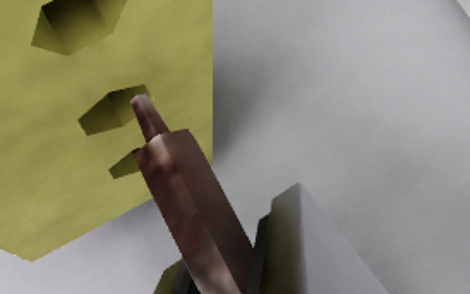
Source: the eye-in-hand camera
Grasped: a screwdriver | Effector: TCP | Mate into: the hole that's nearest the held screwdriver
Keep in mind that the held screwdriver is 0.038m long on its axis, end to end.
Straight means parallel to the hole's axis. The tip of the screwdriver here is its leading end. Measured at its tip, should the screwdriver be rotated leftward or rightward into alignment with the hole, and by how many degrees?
Leftward, 2°

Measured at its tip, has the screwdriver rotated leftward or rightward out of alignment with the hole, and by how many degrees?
Rightward, 2°

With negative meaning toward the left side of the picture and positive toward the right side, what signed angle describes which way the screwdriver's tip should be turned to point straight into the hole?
-2°

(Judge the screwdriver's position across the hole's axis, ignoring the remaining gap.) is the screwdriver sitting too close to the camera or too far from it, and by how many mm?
too close to the camera, 3.9 mm

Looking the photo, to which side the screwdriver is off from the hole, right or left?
Right

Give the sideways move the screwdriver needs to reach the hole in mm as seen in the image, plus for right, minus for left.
-3.0 mm

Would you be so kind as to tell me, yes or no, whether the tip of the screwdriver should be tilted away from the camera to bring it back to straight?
No

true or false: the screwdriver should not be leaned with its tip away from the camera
true

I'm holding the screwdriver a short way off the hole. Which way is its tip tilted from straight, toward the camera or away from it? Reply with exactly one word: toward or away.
away
